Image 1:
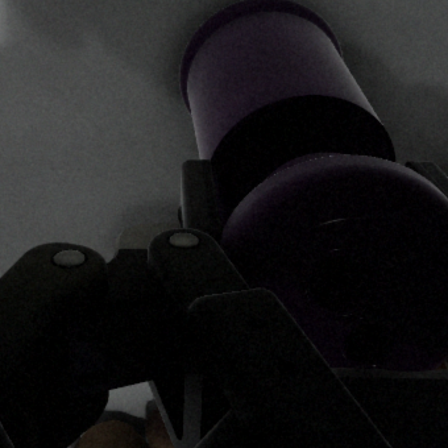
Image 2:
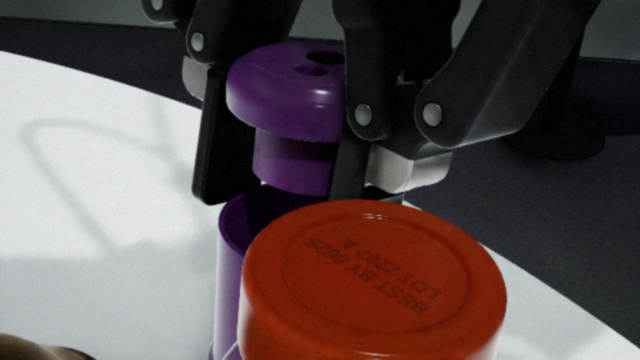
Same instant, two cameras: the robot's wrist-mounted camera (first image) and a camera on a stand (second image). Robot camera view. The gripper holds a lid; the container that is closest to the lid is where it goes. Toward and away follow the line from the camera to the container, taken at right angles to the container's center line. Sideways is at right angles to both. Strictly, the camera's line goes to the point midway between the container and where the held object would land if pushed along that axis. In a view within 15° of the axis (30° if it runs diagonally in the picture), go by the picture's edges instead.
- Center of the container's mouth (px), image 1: [301, 179]
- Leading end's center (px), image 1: [321, 217]
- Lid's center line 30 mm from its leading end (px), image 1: [354, 310]
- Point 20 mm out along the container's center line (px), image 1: [323, 236]
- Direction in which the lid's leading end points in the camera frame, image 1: [0.02, -0.34, 0.94]
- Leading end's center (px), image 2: [307, 171]
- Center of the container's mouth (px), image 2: [297, 223]
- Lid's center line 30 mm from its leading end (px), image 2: [320, 62]
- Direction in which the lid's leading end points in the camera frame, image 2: [-0.11, 0.91, 0.41]
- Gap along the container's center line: 16.1 mm
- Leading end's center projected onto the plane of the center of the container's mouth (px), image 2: [302, 221]
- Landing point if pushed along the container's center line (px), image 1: [303, 172]
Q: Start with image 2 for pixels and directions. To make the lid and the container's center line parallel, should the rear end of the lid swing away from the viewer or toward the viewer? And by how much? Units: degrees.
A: Toward, 8 deg
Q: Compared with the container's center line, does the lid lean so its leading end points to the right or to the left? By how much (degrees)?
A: Left, 1 deg
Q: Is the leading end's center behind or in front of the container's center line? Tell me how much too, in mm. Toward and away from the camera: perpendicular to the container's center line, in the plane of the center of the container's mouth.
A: Behind, 1.1 mm
